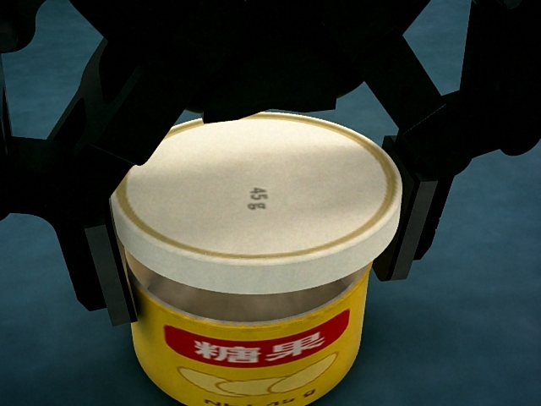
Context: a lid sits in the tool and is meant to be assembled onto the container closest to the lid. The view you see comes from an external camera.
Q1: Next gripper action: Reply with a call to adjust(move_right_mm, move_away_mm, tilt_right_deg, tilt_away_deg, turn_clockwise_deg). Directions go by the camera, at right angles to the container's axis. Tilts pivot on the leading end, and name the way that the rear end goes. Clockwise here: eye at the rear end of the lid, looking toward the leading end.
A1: adjust(-2.7, 3.9, 1, -5, 0)
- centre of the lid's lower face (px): [256, 204]
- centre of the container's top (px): [247, 232]
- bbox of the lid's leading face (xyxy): [114, 138, 399, 294]
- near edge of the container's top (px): [246, 327]
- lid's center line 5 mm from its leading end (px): [256, 188]
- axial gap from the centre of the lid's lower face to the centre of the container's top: 13.1 mm
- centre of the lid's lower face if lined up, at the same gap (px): [247, 195]
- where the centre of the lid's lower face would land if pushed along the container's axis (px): [256, 241]
